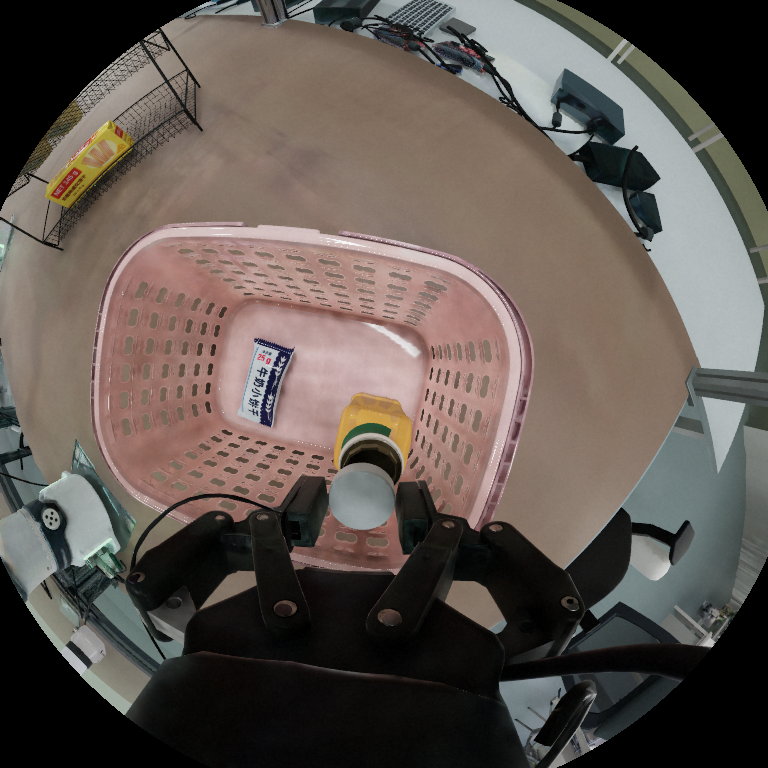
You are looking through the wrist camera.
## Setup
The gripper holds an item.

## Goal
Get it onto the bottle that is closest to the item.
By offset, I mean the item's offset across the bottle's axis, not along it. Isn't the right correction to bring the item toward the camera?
Yes
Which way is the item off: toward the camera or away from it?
Away from the camera, 11.9 mm.
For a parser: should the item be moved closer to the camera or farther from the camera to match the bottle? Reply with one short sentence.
It should be moved closer to the camera.
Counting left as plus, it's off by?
3.9 mm
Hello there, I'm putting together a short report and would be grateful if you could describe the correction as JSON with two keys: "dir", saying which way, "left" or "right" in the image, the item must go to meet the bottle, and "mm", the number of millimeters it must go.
{"dir": "right", "mm": 3.9}
